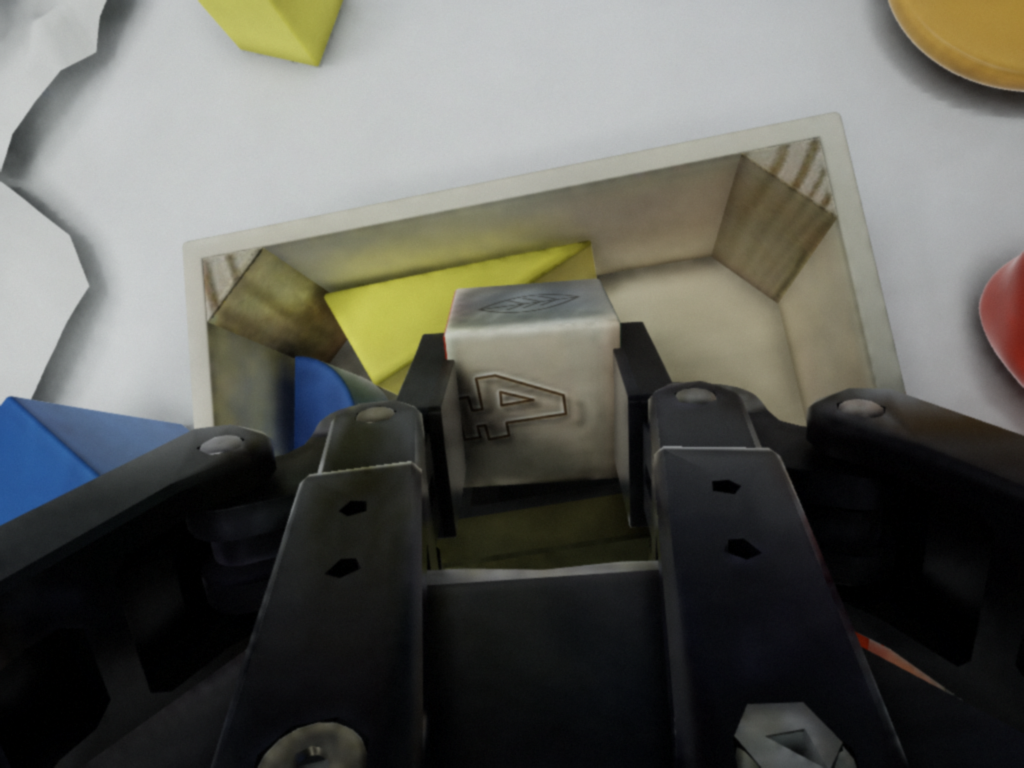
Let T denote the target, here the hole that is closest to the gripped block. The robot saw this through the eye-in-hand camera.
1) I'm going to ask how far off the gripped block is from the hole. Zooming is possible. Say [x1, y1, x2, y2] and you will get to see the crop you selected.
[320, 240, 710, 630]
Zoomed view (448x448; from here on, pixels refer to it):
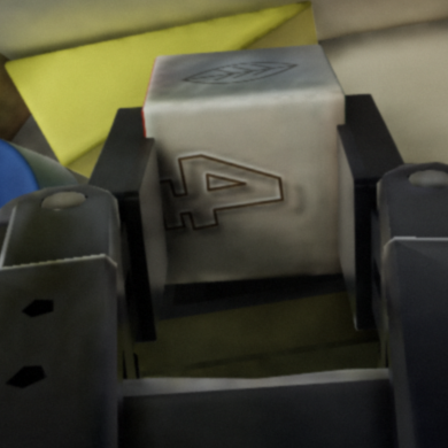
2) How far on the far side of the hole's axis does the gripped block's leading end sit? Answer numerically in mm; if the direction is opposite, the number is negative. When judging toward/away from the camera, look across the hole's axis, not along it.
-2
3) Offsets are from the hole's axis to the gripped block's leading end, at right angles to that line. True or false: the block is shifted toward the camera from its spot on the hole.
True
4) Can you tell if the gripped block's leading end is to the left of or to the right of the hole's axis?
Left
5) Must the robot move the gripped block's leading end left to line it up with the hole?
No
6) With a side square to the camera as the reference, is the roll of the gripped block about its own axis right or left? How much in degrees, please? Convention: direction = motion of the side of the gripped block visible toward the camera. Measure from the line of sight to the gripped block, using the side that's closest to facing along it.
1 degree right
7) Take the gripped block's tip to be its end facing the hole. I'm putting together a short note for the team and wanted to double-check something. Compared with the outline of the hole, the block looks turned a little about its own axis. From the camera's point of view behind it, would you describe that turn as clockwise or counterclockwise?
Counterclockwise
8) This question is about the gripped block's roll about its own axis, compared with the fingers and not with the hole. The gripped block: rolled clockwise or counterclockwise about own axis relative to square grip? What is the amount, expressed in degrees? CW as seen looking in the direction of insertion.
1 degree counterclockwise
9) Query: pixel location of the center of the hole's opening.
(270, 240)
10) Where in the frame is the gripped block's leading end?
(250, 238)
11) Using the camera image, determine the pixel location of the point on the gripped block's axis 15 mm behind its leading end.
(244, 157)
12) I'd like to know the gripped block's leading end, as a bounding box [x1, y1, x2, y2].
[160, 197, 348, 287]
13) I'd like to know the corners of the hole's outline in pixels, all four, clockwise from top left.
(189, 213), (352, 184), (372, 274), (171, 307)
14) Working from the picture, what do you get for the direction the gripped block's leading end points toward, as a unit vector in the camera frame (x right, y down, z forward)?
[0.07, 0.93, 0.37]
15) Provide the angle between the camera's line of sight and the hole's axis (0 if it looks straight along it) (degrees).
62
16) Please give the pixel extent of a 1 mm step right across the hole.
5.7
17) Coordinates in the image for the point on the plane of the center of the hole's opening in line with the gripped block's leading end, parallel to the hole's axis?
(253, 250)
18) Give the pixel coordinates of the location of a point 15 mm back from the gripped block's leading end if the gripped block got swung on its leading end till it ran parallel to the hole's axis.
(231, 160)
